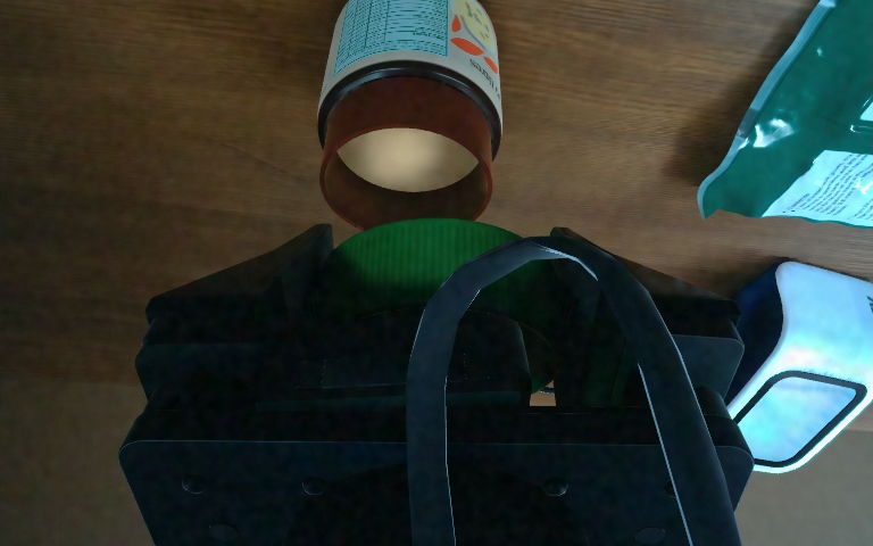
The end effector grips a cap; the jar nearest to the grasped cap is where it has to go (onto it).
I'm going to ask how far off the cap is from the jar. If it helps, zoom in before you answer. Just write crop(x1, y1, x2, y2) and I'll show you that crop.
crop(240, 0, 750, 510)
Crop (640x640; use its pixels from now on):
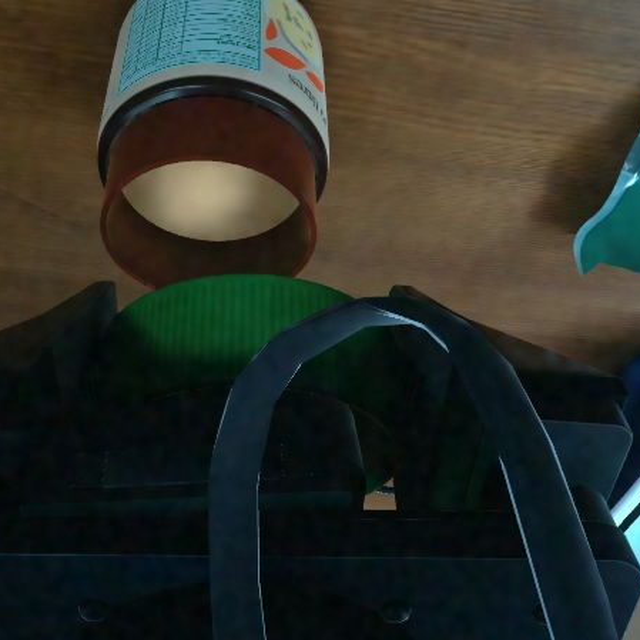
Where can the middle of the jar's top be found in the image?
(208, 236)
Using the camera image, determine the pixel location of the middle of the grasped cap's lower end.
(248, 364)
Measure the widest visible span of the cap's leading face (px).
298
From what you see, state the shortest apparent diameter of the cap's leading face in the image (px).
158
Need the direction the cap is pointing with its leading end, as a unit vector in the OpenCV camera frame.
[0.02, -0.84, 0.55]
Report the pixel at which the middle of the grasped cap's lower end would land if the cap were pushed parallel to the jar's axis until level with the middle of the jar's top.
(252, 211)
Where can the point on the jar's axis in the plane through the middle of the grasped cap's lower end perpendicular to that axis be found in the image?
(198, 386)
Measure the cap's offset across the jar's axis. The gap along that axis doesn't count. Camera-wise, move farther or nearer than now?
Farther
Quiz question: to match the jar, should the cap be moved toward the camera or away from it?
Away from it
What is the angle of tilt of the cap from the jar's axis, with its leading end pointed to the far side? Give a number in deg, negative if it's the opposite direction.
-1
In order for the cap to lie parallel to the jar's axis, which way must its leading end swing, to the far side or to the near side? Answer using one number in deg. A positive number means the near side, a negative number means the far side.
-1
